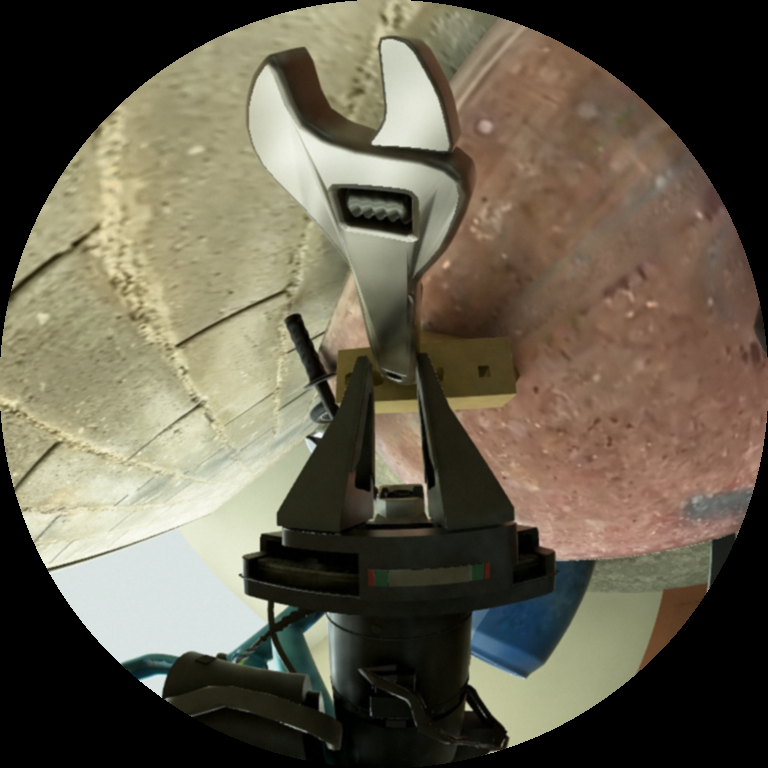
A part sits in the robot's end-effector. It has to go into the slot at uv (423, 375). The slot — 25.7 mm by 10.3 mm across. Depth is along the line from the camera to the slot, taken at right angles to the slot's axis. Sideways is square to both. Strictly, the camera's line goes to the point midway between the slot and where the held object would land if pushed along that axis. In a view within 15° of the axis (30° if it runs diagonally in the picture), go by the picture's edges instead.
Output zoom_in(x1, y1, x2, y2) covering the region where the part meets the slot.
zoom_in(320, 290, 460, 430)
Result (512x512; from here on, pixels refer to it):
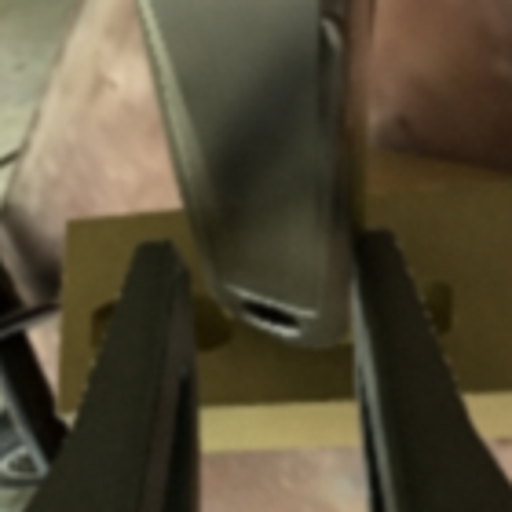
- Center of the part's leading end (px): (285, 324)
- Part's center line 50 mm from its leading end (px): (273, 196)
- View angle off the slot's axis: 17 deg
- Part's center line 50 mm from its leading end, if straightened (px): (215, 209)
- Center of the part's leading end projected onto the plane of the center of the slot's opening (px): (286, 326)
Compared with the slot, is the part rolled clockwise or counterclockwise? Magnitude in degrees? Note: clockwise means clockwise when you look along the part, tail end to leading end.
Clockwise, 21 deg
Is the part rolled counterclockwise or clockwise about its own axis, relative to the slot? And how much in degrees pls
Clockwise, 21 deg
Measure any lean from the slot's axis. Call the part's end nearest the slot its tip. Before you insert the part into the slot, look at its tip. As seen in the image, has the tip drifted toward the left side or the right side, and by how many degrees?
The left side, 8 degrees
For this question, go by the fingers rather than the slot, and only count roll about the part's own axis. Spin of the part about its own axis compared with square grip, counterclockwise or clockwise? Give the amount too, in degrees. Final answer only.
Clockwise, 23 deg
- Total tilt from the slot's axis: 8 deg
